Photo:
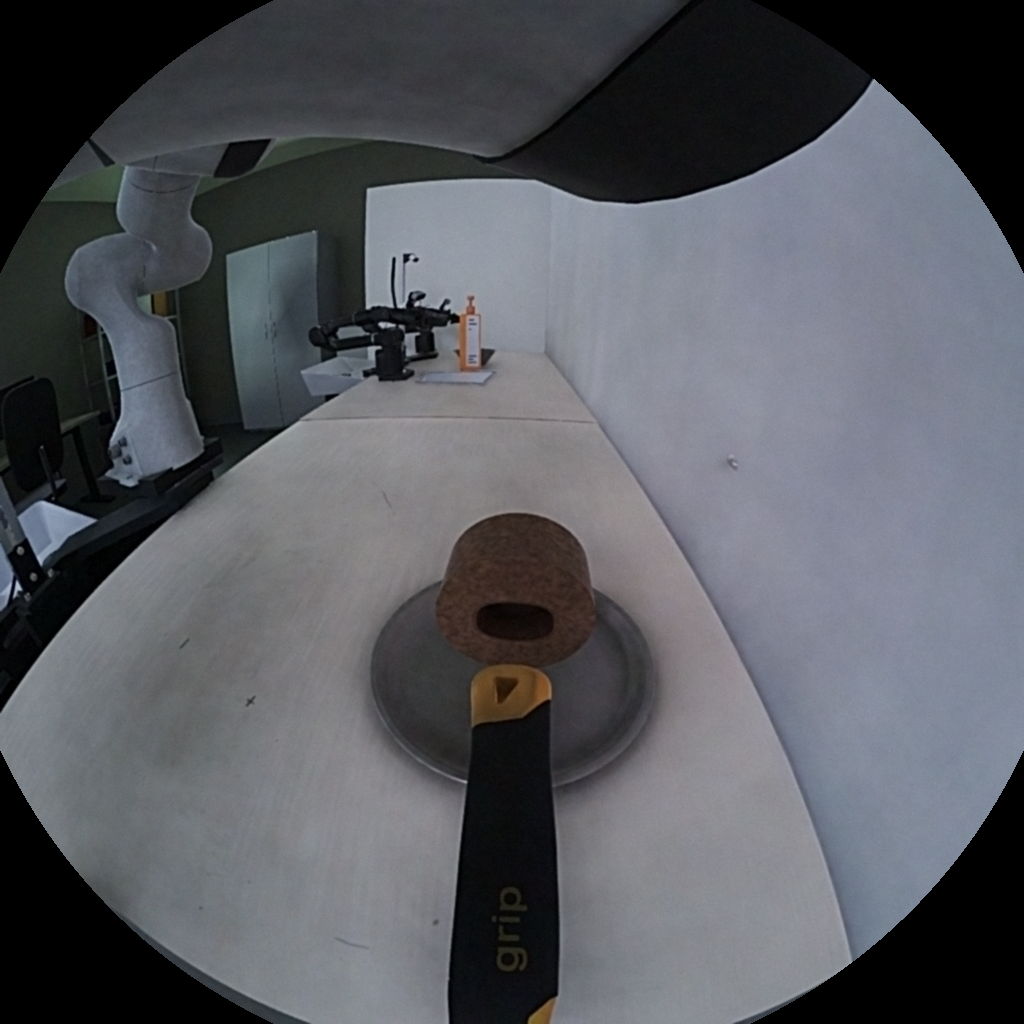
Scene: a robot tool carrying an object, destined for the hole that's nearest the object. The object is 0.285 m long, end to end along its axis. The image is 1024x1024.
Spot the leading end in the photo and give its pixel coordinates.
(511, 676)
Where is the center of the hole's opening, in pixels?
(514, 622)
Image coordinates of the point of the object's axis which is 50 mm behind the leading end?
(507, 765)
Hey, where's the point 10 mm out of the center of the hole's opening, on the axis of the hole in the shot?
(514, 636)
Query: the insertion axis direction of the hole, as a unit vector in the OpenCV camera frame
[0.05, -0.49, 0.87]
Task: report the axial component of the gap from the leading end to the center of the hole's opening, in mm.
29.3 mm
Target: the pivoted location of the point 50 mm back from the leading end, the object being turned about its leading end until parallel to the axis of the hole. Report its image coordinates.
(504, 770)
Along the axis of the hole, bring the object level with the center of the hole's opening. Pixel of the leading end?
(514, 632)
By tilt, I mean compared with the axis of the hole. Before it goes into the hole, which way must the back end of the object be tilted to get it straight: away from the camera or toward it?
The back end must be tilted 6° away from the camera.
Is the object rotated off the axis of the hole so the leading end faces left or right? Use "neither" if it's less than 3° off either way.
neither
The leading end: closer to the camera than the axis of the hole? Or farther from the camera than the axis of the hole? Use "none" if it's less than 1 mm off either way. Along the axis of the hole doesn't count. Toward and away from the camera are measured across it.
farther
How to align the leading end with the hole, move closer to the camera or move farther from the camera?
closer
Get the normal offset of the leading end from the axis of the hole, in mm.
7.7 mm
